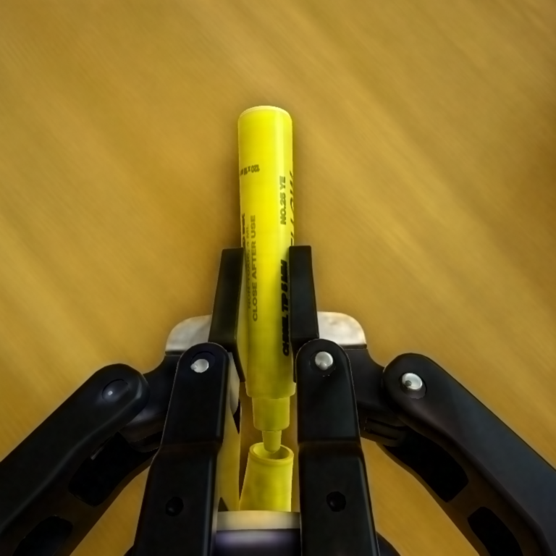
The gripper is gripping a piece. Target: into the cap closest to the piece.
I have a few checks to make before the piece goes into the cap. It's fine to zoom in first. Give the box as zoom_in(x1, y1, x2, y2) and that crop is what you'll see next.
zoom_in(190, 370, 350, 530)
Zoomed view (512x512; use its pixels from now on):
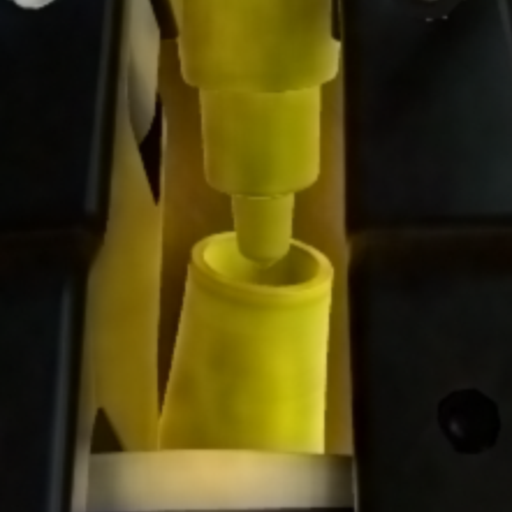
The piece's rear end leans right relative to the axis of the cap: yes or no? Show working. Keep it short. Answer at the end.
Leading end at (264, 270)
20 mm back along its center line: (259, 65)
If it were straight, that would be at (288, 68)
The difference has a component of 28.3 px left
At about 9.96 px/mm, that's 28.3 / 9.96 = 2.8 mm
Its rear end leans asin(2.8 / 20) = 8° that way, so its leading end points right
Final answer: no
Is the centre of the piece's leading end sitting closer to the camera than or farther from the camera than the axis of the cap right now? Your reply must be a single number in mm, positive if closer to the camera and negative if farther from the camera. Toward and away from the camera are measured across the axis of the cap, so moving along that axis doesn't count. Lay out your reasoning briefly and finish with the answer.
Leading end at (264, 270), cap at (261, 260)
Gap along the axis ≈ 2.5 mm
Pushed straight in, it lands at (261, 295)
Its miss has a component of 35.2 px closer to the camera
Scale that way ≈ 4.16 px/mm
Offset = 35.2 / 4.16 = 8.5 mm
Final answer: +8.5
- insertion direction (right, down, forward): [-0.12, 0.99, -0.04]
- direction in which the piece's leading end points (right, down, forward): [0.02, 1.00, -0.07]
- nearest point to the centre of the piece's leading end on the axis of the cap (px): (264, 236)
